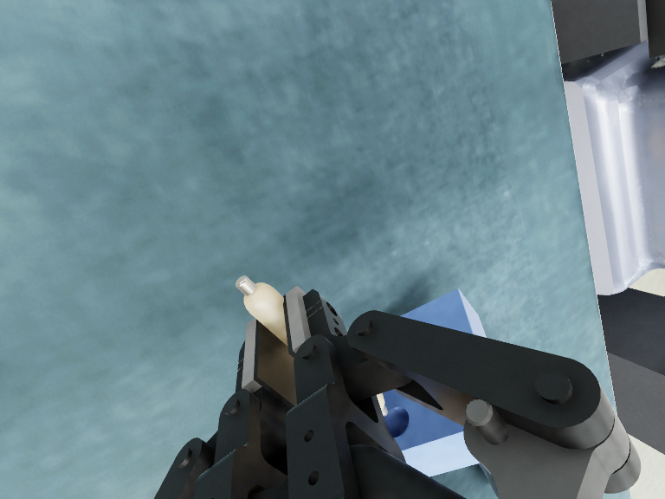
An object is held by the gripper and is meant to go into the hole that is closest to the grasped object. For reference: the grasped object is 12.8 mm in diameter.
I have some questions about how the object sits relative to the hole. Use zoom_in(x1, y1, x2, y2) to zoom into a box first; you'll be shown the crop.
zoom_in(350, 360, 450, 460)
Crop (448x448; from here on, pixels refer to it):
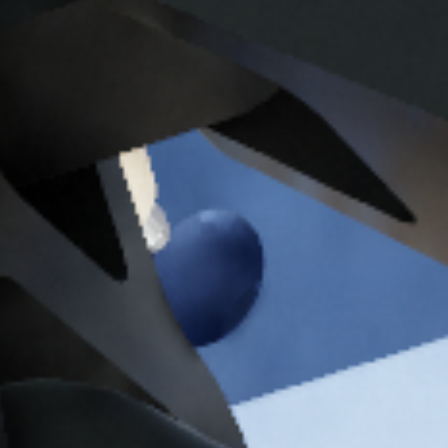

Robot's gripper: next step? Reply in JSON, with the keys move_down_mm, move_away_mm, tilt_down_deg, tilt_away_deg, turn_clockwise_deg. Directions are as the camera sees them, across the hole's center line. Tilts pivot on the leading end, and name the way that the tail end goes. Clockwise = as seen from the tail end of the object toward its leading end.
{"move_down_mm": -0.2, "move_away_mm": 0.5, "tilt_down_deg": 0, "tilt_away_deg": 1, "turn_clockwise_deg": 0}

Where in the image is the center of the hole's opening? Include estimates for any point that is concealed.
(203, 276)

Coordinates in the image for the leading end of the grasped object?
(157, 237)

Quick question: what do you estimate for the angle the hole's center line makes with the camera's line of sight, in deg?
42.2

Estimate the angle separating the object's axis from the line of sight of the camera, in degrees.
42.7

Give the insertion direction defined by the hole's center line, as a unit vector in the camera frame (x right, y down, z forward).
[0.61, 0.68, 0.41]

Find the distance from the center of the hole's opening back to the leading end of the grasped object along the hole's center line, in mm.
9.4

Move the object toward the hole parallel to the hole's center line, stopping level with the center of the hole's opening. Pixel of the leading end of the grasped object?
(205, 280)
